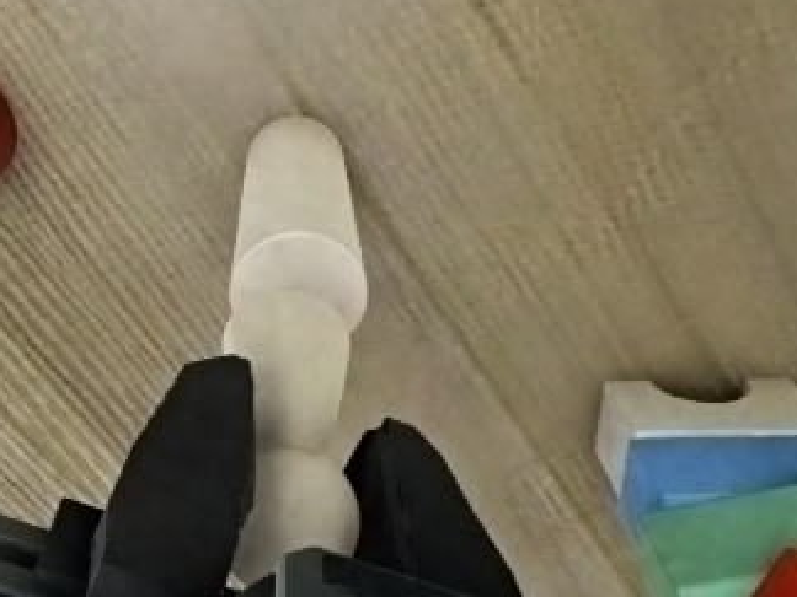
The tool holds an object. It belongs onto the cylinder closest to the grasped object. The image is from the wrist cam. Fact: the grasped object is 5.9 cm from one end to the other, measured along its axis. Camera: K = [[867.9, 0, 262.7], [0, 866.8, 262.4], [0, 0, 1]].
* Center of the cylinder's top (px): (298, 298)
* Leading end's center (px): (286, 342)
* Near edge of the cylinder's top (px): (297, 234)
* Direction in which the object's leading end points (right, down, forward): [0.03, -0.43, 0.90]
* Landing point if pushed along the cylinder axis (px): (286, 297)
